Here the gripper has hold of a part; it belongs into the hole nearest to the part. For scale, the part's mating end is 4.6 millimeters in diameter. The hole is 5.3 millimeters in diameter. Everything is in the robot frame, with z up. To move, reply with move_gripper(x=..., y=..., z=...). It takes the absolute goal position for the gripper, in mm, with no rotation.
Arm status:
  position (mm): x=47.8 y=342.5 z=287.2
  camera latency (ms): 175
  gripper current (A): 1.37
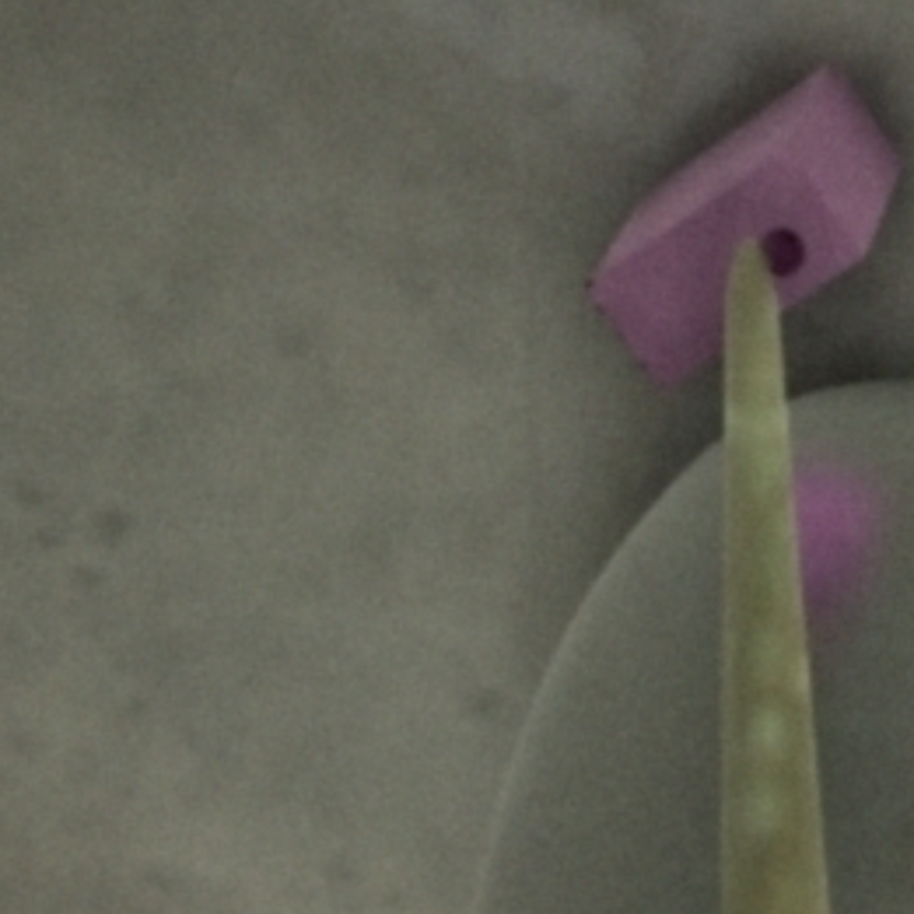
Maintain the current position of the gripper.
move_gripper(x=47.8, y=342.5, z=287.2)
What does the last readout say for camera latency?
175 ms
